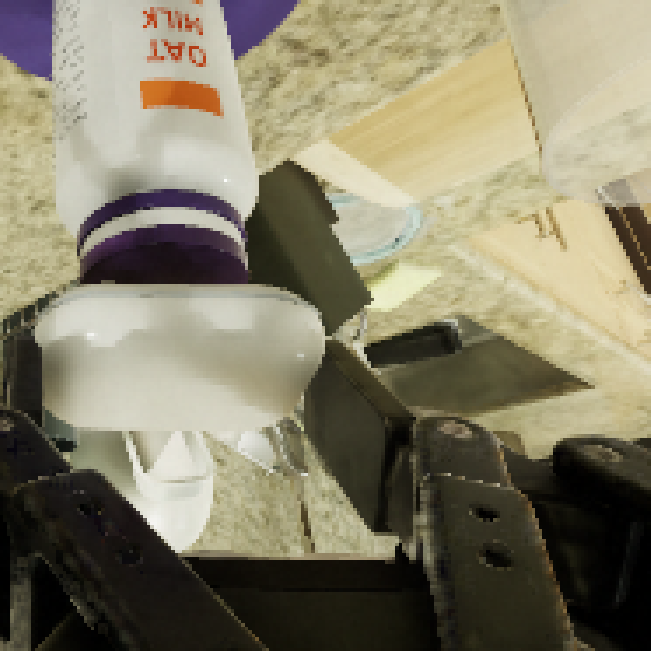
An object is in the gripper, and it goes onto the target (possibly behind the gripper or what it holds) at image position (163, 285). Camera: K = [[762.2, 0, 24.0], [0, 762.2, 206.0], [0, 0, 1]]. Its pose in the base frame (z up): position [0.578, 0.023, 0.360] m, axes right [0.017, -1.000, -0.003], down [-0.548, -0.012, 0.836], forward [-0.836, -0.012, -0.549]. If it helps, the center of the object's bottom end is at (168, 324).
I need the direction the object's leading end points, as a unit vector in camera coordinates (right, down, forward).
[0.03, -0.76, 0.65]

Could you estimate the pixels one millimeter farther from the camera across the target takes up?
2.0

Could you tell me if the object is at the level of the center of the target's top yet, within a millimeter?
No

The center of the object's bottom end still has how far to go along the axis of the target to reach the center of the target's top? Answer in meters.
0.0096 m

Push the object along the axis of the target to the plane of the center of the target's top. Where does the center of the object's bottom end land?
(164, 285)

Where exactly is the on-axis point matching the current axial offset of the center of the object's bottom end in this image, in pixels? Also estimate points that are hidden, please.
(167, 324)

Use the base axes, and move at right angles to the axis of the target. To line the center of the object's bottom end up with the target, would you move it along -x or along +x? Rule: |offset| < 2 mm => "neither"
neither

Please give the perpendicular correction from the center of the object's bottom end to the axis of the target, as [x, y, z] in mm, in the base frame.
[0.0, 0.2, 0.0]

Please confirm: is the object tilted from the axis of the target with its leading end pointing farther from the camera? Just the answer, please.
Yes

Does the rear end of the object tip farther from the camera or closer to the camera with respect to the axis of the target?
Closer

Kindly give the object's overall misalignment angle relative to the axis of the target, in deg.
8 deg
